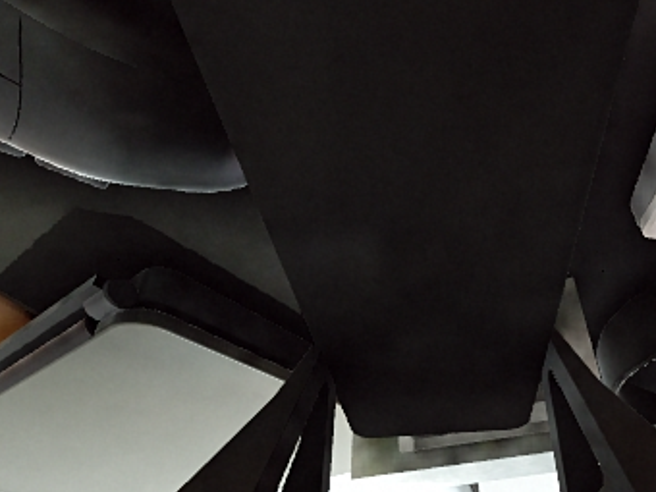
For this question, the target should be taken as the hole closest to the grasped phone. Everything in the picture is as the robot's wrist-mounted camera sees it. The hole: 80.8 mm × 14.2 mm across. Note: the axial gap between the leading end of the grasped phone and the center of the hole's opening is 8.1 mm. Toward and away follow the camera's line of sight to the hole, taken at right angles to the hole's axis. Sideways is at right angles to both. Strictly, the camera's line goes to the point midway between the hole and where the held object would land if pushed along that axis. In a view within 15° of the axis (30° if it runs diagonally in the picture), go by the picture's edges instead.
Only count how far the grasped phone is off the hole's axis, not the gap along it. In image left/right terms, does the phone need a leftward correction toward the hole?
No
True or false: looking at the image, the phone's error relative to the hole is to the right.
False
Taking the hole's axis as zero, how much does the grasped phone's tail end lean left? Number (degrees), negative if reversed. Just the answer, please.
-13.7
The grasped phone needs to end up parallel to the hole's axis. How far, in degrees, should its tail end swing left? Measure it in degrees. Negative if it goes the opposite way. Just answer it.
13.7
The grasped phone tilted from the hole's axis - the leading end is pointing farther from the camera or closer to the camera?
closer
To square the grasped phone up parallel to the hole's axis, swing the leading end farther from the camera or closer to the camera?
farther
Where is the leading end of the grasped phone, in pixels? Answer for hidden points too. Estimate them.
[441, 425]
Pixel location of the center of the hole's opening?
[484, 425]
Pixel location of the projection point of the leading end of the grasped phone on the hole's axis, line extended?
[481, 419]
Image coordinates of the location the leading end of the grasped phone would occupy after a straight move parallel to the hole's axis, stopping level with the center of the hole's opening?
[445, 431]
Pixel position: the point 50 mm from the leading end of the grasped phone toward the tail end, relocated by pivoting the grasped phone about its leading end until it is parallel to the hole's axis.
[408, 377]
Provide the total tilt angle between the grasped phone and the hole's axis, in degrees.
13.9°
